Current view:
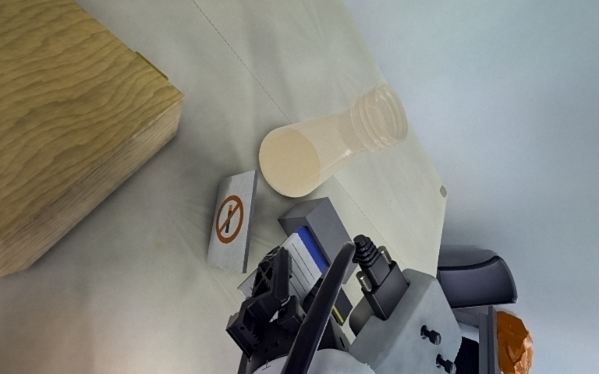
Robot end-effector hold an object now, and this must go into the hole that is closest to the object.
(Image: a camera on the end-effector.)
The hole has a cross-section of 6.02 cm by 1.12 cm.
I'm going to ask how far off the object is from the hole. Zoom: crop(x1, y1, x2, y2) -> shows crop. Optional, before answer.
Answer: crop(260, 200, 360, 300)
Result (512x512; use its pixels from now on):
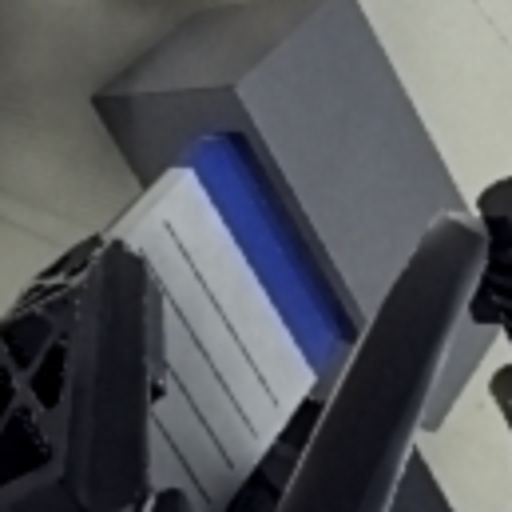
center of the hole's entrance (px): (289, 239)
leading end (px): (275, 234)
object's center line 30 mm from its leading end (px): (193, 332)
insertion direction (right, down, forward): [0.64, -0.48, 0.59]
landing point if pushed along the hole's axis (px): (283, 225)
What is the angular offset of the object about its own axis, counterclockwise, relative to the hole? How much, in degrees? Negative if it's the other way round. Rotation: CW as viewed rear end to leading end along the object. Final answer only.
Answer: -1.5
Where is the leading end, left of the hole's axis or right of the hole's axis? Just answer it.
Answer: left
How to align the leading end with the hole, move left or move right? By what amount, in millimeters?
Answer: right, 3.0 mm
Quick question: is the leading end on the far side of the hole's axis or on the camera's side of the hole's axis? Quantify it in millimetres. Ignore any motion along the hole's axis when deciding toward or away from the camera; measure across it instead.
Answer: camera's side, 2.4 mm
